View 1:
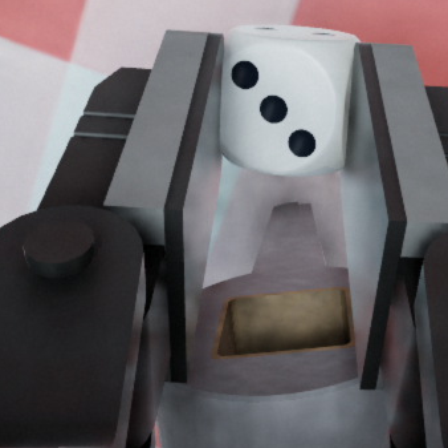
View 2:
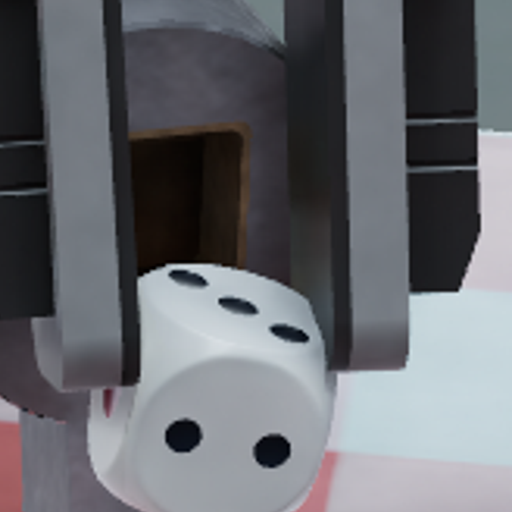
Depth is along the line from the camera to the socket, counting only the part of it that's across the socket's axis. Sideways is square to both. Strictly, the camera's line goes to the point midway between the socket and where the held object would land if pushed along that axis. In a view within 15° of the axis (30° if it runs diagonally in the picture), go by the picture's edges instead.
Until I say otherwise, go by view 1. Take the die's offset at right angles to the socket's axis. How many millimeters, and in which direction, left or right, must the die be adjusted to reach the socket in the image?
2.6 mm, left

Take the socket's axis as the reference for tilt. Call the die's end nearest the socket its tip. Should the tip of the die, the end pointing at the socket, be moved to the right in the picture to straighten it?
Yes

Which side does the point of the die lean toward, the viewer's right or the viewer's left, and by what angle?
The viewer's left, 9°

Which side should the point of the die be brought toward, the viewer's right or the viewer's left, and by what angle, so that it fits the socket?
The viewer's right, 9°

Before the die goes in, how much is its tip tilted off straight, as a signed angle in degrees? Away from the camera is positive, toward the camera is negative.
+2°

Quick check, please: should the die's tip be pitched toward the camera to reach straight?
Yes

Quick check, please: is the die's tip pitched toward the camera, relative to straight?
No
